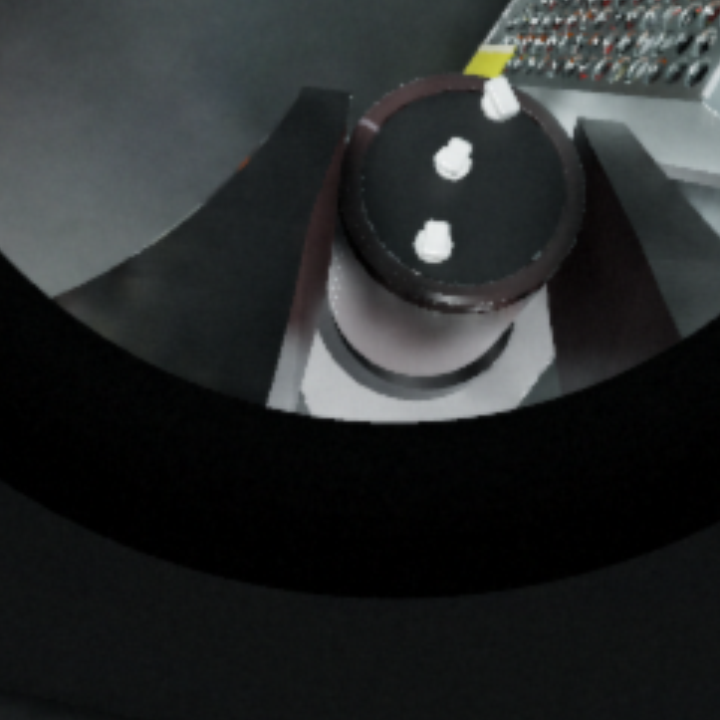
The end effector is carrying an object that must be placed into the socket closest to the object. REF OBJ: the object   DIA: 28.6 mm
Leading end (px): (420, 288)
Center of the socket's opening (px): (413, 300)
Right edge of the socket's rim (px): (517, 299)
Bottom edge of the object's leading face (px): (423, 377)
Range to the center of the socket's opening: 17.9 cm
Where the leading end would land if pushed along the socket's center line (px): (428, 285)
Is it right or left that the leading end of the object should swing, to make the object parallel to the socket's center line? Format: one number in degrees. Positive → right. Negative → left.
15
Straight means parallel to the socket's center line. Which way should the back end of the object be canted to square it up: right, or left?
It should be canted left.
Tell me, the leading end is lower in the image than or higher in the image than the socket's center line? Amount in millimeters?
Higher, 2.5 mm
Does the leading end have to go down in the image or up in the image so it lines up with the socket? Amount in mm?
Down, 2.5 mm
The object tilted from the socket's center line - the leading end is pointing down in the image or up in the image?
Down
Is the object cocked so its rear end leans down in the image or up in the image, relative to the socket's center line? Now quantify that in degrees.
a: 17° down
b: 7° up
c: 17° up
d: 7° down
c
